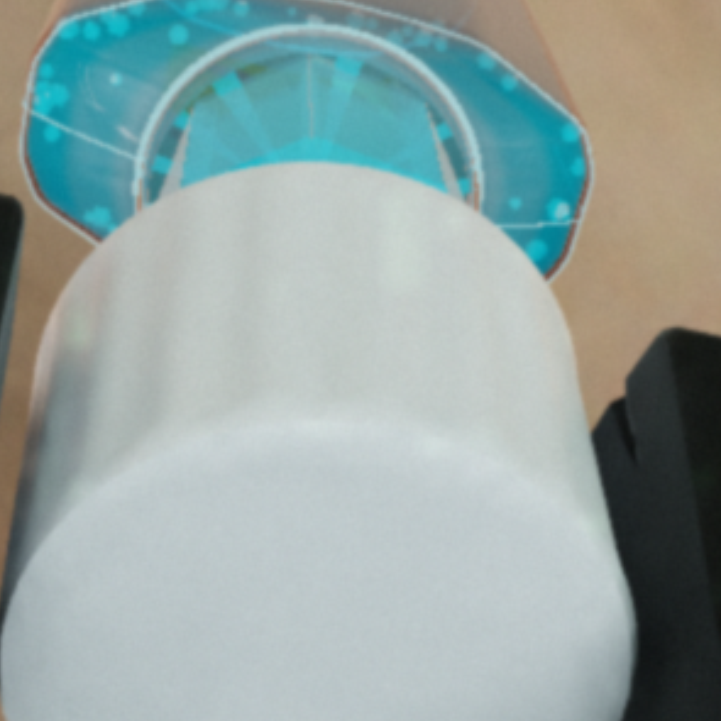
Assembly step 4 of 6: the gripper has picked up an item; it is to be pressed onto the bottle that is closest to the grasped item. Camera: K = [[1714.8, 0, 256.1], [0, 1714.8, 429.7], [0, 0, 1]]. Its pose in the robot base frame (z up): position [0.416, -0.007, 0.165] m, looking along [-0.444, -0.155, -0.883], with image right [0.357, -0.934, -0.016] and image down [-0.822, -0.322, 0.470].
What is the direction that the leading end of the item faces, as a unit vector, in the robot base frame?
[0.08, 0.04, -1.00]
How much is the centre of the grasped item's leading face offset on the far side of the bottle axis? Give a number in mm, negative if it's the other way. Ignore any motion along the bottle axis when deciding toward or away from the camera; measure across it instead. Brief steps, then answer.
Leading end at [304, 405], bottle at [313, 306]
Gap along the axis ≈ 14.0 mm
Pushed straight on, it lands at [302, 277]
Its miss has a component of 30.0 px closer to the camera
Scale that way ≈ 18.3 px/mm
Offset = 30.0 / 18.3 = 1.6 mm
Answer: -1.6
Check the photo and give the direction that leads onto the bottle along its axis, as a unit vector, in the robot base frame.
[0.00, 0.00, -1.00]
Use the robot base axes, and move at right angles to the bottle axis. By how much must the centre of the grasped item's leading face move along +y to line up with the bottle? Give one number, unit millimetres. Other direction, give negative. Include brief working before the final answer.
Move right ≈ 0.5 mm, along [0.39, -0.92, 0.00]
Move farther from the camera ≈ 1.6 mm, along [-0.92, -0.39, 0.00]
y: 0.5 × -0.92 + 1.6 × -0.39 = -1.1 mm
Answer: -1.1
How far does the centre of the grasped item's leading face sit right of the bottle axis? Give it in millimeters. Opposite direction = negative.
-0.5
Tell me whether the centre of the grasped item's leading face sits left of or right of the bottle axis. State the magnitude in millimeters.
Left, 0.5 mm
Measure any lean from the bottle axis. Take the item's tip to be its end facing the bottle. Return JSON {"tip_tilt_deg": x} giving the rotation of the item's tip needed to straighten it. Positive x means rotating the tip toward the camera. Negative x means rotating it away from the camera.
{"tip_tilt_deg": -5}
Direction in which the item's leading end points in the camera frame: [0.01, -0.54, 0.84]
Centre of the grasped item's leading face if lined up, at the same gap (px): [317, 438]
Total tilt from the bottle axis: 5 degrees
